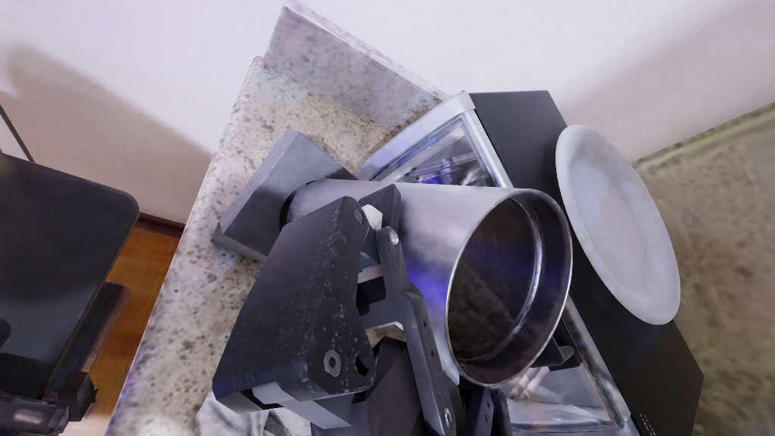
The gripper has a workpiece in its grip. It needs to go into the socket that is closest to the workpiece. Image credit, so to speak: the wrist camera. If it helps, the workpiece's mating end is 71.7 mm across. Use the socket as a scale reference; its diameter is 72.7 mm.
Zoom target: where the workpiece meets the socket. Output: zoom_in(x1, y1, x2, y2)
zoom_in(150, 66, 520, 436)
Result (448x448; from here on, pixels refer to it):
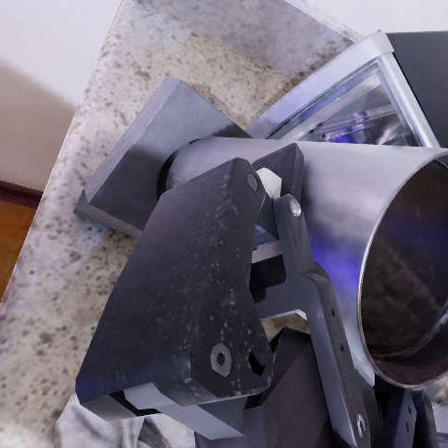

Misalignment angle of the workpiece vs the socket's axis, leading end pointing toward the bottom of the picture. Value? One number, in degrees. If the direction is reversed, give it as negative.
+7.0

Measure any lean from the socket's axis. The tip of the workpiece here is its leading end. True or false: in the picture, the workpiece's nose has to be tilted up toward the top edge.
True

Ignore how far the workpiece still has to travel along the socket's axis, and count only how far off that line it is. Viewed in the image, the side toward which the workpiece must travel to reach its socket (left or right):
Left

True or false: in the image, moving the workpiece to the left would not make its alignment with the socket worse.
True

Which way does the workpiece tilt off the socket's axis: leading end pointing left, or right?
left

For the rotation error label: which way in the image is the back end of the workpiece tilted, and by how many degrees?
Right, 3.7°

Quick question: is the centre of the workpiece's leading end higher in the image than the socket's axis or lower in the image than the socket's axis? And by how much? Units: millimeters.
higher, 3.2 mm

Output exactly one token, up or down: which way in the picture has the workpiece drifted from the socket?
up
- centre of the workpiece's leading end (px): (214, 186)
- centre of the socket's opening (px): (206, 186)
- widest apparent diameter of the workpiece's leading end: 99 px
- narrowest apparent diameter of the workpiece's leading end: 90 px
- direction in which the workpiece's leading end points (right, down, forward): [-0.55, -0.14, 0.82]
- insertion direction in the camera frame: [-0.50, -0.27, 0.82]
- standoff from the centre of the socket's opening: 10.9 mm
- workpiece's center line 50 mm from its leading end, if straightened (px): (243, 208)
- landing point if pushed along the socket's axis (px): (209, 182)
